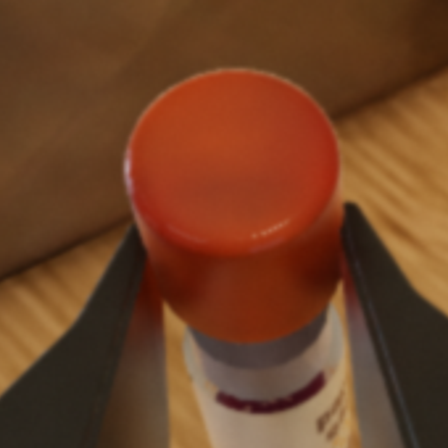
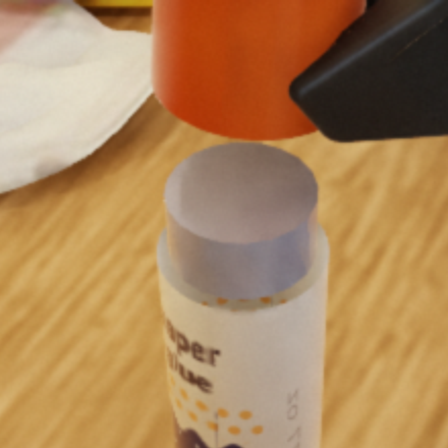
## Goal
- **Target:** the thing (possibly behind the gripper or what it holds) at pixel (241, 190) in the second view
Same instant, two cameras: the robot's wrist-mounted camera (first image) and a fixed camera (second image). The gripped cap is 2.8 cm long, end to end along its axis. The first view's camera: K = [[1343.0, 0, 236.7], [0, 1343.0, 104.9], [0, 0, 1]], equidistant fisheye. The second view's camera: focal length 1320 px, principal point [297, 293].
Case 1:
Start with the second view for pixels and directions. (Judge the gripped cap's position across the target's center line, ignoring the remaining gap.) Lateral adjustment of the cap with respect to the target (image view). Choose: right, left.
Left
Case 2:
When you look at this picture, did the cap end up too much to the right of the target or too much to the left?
right
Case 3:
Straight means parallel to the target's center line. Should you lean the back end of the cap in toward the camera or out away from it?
toward
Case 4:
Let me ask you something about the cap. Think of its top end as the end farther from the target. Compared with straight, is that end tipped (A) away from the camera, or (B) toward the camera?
A
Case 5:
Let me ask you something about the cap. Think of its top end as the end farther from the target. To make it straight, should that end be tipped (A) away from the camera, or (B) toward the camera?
B
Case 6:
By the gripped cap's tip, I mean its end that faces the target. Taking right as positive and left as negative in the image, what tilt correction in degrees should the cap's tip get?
5°
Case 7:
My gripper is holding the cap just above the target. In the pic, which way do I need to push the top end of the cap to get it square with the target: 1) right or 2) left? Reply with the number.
2
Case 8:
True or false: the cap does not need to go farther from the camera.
True
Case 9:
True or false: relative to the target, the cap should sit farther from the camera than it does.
False
